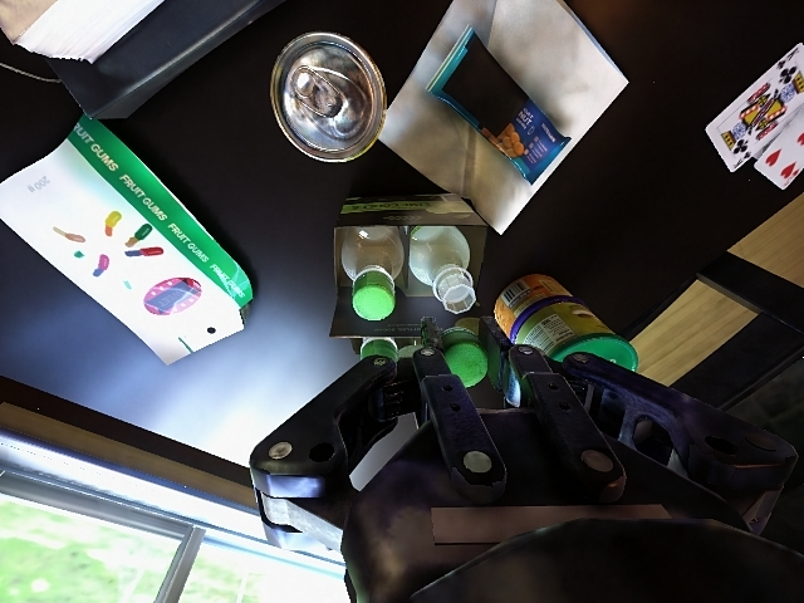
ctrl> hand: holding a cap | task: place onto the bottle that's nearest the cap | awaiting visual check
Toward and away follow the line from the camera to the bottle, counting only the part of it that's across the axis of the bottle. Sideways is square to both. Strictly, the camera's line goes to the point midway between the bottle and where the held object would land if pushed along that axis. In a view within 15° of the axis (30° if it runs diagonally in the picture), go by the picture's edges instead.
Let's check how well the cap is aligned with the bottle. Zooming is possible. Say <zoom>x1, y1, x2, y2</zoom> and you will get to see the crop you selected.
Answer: <zoom>360, 260, 530, 430</zoom>
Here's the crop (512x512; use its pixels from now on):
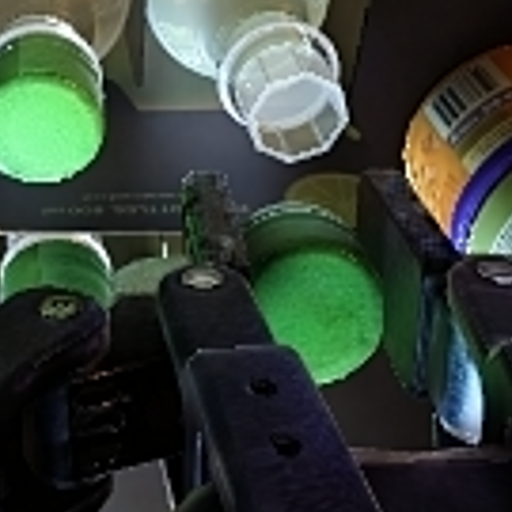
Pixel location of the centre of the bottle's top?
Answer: [298, 118]
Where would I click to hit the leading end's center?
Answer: [290, 273]
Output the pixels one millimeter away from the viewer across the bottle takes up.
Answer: 4.2
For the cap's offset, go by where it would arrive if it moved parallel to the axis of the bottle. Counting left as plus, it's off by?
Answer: 12 mm
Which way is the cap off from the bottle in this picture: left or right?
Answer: left
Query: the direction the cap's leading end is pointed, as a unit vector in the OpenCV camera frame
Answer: [-0.01, -0.22, 0.97]
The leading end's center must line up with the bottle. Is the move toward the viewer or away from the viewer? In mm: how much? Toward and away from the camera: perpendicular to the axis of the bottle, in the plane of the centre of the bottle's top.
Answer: 5 mm toward
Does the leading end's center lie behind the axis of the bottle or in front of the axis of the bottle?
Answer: Behind
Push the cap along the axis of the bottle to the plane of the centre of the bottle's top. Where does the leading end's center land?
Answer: [250, 162]
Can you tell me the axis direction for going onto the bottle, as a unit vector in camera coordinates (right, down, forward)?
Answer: [-0.08, -0.49, 0.87]
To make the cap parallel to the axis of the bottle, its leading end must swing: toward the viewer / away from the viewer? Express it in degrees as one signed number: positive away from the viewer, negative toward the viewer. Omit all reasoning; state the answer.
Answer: -17
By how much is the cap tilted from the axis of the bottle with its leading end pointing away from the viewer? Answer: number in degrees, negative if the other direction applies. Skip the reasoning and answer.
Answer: 17
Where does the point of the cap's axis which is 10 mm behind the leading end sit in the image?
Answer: [301, 296]
